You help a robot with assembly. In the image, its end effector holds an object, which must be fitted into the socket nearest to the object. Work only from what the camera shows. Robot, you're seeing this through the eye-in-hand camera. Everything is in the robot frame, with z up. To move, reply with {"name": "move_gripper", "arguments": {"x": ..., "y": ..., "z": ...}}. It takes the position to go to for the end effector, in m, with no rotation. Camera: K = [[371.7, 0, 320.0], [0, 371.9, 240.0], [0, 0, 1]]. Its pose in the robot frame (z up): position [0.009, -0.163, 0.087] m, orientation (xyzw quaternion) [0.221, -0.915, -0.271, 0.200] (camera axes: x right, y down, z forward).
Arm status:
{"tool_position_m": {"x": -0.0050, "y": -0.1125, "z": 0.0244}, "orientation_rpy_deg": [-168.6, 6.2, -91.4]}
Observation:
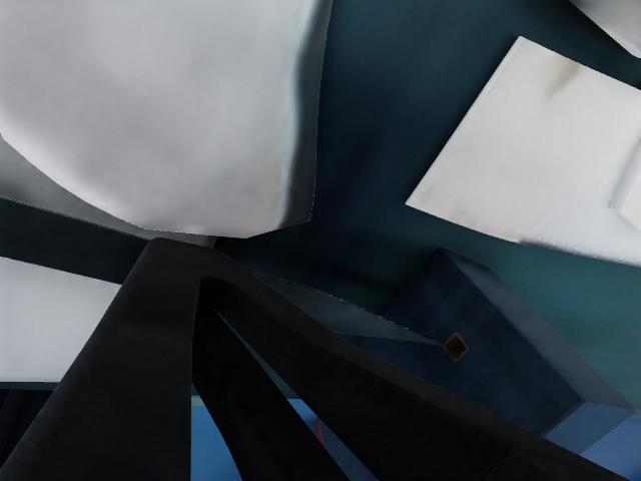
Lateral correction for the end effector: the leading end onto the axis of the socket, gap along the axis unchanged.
{"name": "move_gripper", "arguments": {"x": -0.0050, "y": -0.1153, "z": 0.0279}}
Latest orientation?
[-168.6, 6.2, -91.4]
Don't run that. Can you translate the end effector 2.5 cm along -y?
{"name": "move_gripper", "arguments": {"x": -0.0050, "y": -0.1375, "z": 0.0244}}
